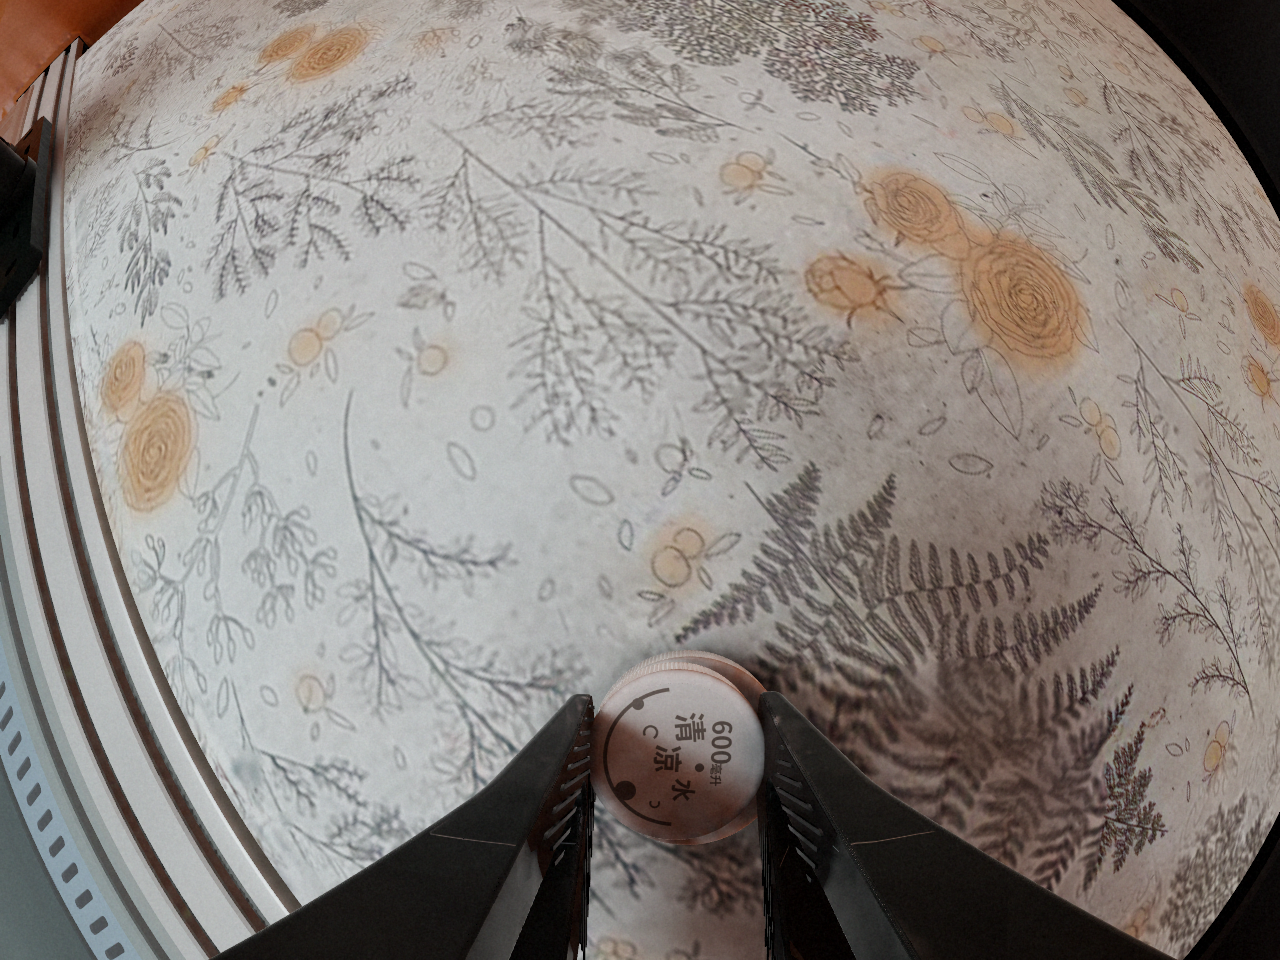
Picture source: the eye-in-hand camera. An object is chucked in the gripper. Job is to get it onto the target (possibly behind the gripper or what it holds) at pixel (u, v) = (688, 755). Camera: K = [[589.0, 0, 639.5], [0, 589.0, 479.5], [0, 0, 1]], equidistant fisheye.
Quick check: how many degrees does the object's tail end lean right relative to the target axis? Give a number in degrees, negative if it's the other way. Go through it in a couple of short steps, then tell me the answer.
Leading end at [675, 741]
10 mm back along its center line: [676, 751]
If it were straight, that would be at [675, 753]
The difference has a component of 0.6 px right
At about 6.2 px/mm, that's 0.6 / 6.2 = 0.1 mm
Its tail end leans asin(0.1 / 10) = 1° that way, so its leading end points left
Answer: 1
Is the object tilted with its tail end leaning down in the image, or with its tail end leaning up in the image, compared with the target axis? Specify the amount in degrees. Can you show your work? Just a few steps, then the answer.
Leading end at [675, 741]
10 mm back along its center line: [676, 751]
If it were straight, that would be at [675, 753]
The difference has a component of 1.8 px up in the image
At about 5.84 px/mm, that's 1.8 / 5.84 = 0.3 mm
Its tail end leans asin(0.3 / 10) = 2° that way, so its leading end points down in the image
Answer: 2 degrees up
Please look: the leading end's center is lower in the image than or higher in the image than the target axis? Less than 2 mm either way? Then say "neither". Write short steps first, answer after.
Leading end at [675, 741], target at [688, 755]
Gap along the axis ≈ 5.5 mm
Pushed straight on, it lands at [674, 735]
Its miss has a component of 20.5 px up in the image
Scale that way ≈ 5.05 px/mm
Offset = 20.5 / 5.05 = 4.1 mm
Answer: Higher
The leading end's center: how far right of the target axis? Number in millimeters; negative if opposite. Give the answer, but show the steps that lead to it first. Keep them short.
Leading end at [675, 741], target at [688, 755]
Gap along the axis ≈ 5.5 mm
Pushed straight on, it lands at [674, 735]
Its miss has a component of 13.9 px left
Scale that way ≈ 5.34 px/mm
Offset = 13.9 / 5.34 = 2.6 mm
Answer: -2.6
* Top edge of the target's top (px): [688, 656]
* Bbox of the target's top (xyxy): [587, 657, 788, 846]
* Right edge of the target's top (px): [789, 751]
